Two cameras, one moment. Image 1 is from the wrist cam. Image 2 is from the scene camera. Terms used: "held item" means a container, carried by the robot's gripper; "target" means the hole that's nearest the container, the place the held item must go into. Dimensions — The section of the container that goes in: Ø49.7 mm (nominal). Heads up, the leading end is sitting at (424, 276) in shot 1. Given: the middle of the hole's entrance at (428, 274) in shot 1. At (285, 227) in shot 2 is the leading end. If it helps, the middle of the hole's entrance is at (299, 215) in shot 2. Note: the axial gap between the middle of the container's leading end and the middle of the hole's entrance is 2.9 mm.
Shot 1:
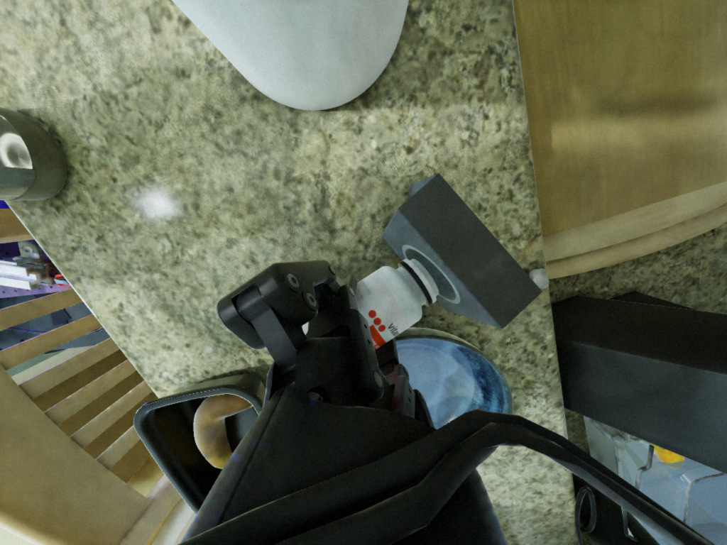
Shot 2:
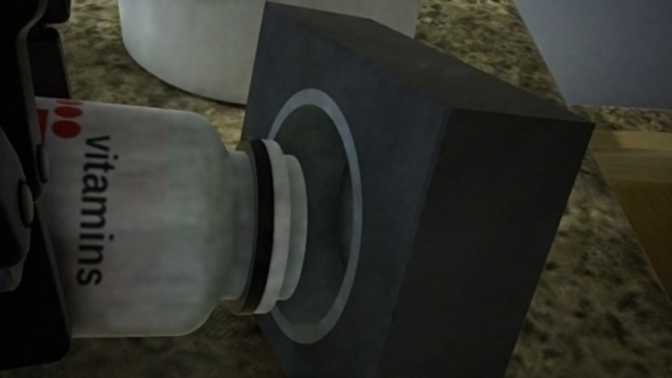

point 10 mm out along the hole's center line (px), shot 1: (419, 283)
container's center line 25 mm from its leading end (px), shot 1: (398, 294)
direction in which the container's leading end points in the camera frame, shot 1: [0.83, -0.55, 0.02]
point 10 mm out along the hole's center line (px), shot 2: (260, 214)
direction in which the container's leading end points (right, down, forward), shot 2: [0.94, 0.06, 0.33]
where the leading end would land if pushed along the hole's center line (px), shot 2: (296, 227)
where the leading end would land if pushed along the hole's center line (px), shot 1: (427, 274)

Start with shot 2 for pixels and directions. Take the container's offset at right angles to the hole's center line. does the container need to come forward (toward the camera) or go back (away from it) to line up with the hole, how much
forward, 1.5 mm

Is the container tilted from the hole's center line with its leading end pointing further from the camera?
no

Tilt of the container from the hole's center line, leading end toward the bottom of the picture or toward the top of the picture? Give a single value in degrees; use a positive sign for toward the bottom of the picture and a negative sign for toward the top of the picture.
2

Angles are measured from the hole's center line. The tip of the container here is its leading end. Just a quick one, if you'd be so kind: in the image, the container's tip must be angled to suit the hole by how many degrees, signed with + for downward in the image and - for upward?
-2°

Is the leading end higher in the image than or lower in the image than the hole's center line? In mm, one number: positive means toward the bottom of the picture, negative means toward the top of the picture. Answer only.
2.8

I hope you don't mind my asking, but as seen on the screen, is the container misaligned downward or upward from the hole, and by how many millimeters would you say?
Downward, 2.8 mm

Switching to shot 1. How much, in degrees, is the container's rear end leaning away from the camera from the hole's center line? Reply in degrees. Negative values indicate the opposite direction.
1
